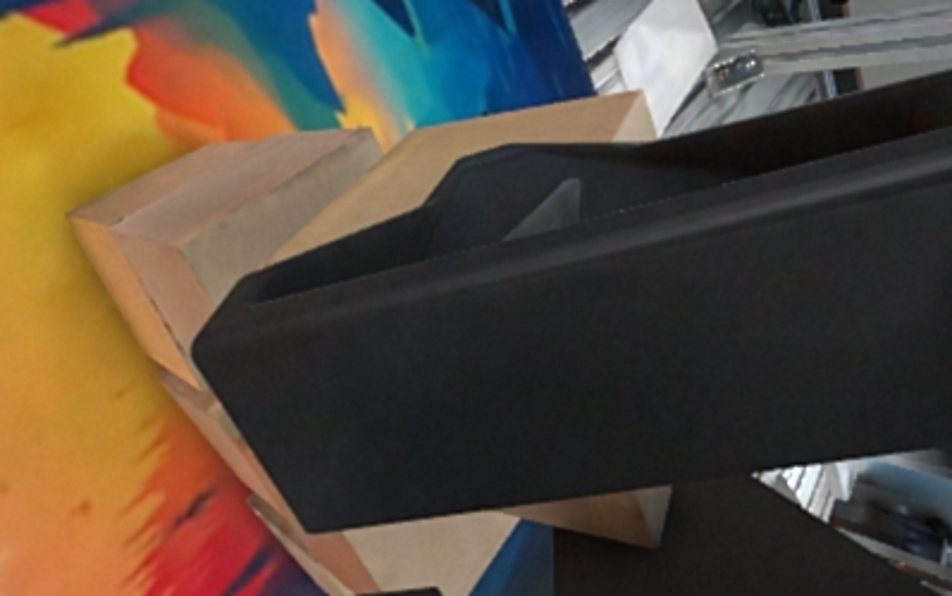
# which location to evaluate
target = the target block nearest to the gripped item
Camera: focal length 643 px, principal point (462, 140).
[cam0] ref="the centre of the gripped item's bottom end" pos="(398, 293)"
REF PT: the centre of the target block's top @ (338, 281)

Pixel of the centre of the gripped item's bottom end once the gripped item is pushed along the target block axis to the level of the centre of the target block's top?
(346, 281)
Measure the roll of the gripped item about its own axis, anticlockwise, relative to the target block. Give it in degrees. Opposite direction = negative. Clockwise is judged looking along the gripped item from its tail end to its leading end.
1
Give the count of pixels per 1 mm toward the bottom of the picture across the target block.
4.0
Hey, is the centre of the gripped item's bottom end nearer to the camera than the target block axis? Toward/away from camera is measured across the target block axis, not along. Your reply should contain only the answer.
no
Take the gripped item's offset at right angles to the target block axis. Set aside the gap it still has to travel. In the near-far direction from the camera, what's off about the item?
It's too far from the camera.
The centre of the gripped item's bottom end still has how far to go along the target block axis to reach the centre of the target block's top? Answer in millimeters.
22 mm
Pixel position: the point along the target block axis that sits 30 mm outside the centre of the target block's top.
(411, 299)
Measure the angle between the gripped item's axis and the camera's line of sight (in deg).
49
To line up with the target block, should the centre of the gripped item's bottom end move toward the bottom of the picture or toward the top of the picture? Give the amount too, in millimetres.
1 mm down
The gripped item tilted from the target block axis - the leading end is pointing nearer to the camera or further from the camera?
nearer
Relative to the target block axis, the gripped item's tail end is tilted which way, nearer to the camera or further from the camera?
further
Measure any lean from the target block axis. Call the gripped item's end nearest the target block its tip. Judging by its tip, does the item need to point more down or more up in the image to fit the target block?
up
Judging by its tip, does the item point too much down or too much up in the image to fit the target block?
down
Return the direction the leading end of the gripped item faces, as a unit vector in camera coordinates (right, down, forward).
[-0.82, 0.13, 0.56]
